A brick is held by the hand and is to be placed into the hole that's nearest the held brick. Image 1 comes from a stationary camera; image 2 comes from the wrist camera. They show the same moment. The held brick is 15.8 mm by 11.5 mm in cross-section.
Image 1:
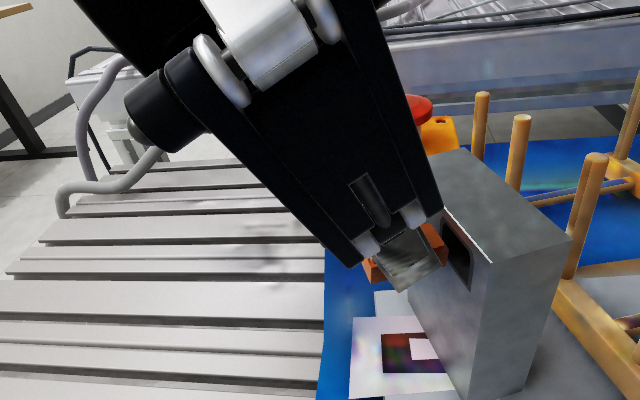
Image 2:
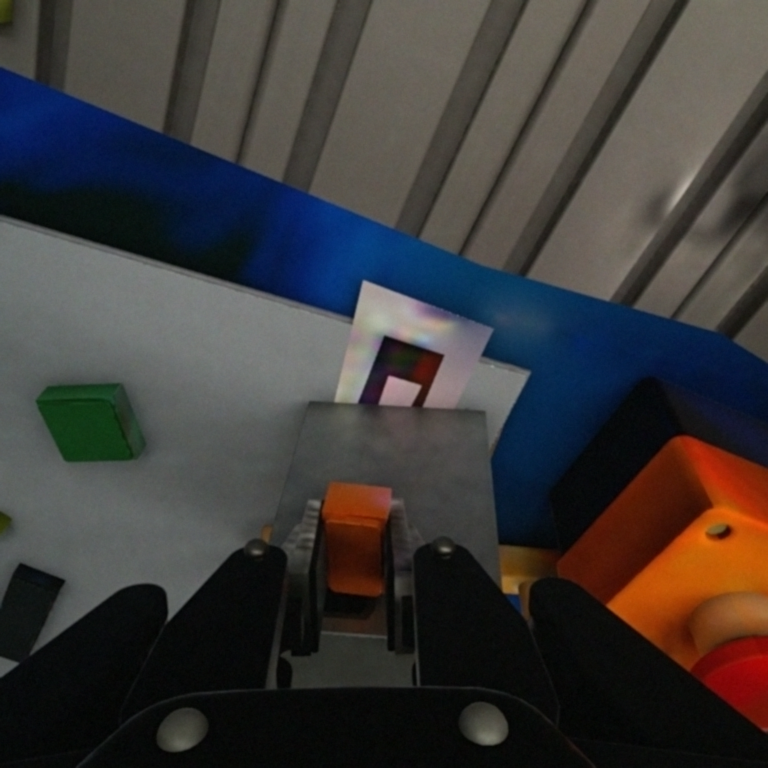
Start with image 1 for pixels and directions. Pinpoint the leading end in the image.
(438, 242)
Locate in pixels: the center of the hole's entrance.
(454, 251)
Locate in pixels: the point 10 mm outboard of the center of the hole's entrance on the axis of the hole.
(431, 258)
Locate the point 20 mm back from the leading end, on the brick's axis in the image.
(392, 253)
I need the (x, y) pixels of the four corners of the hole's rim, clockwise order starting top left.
(443, 219), (471, 254), (467, 285), (441, 249)
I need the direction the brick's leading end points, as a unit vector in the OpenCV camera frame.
[0.97, -0.19, 0.14]
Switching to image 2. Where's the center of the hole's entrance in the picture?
(331, 585)
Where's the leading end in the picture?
(358, 578)
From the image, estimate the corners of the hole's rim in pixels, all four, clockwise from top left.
(300, 559), (371, 564), (366, 614), (288, 608)
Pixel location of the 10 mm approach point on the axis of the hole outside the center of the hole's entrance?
(330, 561)
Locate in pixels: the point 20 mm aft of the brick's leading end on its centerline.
(357, 532)
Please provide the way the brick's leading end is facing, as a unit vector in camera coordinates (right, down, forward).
[-0.01, 0.78, 0.62]
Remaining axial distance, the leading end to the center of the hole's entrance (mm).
3 mm
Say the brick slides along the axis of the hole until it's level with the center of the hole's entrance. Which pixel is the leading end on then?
(358, 585)
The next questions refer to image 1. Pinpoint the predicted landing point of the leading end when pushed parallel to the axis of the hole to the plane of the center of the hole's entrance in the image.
(445, 240)
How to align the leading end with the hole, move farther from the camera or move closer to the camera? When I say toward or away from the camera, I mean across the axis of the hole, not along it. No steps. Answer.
closer
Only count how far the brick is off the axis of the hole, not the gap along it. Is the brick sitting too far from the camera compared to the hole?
Yes
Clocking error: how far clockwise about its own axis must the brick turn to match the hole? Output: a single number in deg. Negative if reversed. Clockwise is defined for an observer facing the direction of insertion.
-3
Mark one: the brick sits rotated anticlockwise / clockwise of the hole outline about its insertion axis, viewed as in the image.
clockwise
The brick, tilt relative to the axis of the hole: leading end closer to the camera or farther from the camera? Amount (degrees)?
3 deg farther
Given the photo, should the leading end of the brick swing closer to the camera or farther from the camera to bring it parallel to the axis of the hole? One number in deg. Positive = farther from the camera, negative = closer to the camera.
-3
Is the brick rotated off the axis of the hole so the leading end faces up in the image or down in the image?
down
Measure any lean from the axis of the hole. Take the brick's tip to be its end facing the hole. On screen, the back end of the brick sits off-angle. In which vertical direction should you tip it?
Down
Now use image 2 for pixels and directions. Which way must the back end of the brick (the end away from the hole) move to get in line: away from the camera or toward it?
Away from the camera
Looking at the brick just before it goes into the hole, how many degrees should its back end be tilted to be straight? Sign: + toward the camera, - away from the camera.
-4°
